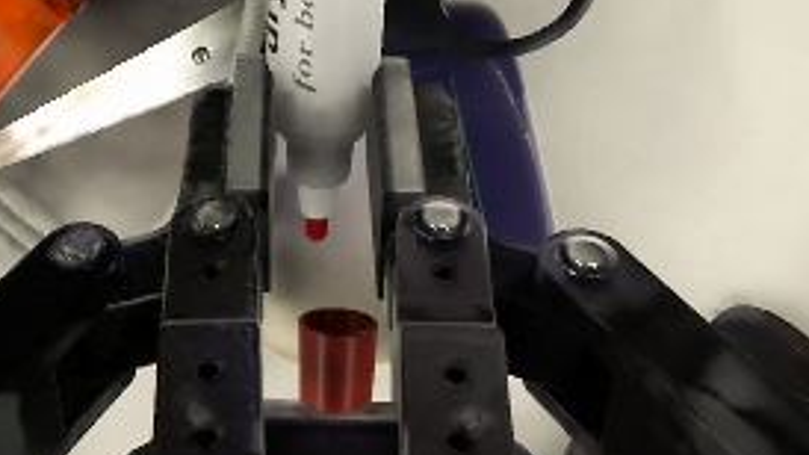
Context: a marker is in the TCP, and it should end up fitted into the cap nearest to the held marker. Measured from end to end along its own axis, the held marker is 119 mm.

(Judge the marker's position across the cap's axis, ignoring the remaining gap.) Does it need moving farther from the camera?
Yes.
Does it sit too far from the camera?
No.
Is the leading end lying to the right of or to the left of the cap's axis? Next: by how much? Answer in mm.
Left, 4.7 mm
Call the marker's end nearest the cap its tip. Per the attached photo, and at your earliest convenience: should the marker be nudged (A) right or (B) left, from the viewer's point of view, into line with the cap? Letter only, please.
A
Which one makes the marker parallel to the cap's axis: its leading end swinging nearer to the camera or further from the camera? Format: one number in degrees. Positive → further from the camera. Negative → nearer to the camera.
-19
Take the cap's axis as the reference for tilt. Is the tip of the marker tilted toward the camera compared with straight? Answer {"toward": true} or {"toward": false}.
{"toward": false}
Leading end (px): (315,238)
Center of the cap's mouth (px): (338,320)
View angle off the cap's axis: 70°
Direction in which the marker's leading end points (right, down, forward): [0.00, 0.90, 0.43]
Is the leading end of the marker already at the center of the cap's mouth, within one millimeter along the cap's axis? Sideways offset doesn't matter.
No
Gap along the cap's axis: 16.5 mm
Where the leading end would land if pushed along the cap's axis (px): (312,326)
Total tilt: 19°
